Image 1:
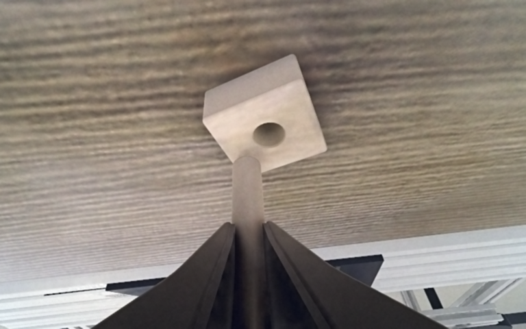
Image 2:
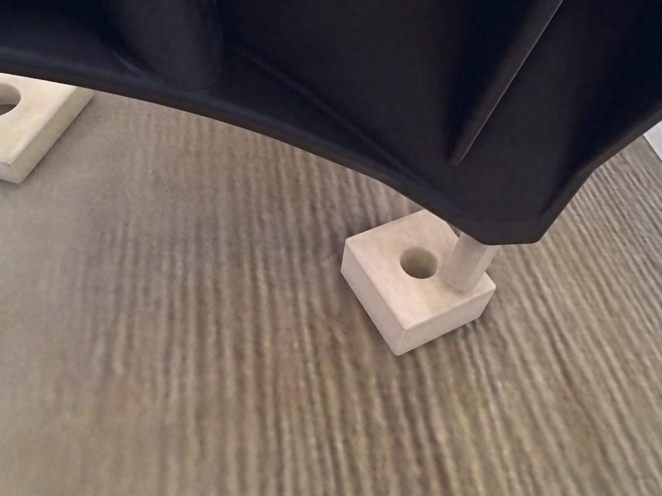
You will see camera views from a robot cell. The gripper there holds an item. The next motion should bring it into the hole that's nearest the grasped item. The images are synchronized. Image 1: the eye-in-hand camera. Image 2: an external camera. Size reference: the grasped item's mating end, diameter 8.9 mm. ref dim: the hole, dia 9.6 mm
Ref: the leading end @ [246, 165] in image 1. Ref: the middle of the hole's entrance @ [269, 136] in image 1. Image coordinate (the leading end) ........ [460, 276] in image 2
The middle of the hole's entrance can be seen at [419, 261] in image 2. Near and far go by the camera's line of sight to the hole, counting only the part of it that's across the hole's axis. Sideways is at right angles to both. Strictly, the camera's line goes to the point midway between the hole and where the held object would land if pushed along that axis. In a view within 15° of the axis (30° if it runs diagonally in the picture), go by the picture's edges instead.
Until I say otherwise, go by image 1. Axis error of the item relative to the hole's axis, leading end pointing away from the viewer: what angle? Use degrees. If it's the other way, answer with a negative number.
0
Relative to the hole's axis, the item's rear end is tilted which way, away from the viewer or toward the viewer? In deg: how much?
0°
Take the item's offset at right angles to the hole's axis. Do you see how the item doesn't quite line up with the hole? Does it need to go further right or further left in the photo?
It needs to go further right.
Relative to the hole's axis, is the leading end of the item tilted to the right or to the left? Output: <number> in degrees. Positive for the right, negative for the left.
2
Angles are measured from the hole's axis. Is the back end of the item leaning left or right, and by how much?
Left, 2°
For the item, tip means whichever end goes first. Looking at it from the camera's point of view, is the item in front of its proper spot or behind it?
behind
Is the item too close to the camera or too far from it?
Too far
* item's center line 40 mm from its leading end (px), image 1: [248, 297]
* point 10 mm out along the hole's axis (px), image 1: [272, 160]
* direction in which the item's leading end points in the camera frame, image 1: [-0.05, -0.73, 0.68]
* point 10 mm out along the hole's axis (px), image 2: [427, 238]
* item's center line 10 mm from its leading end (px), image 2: [472, 254]
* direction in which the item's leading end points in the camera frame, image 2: [-0.09, 0.57, 0.82]
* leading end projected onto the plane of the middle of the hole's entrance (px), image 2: [457, 284]
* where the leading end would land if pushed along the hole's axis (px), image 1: [246, 157]
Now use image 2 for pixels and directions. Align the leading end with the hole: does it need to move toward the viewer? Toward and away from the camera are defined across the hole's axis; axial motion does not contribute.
no
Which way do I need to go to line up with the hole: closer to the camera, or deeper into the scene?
Deeper into the scene.
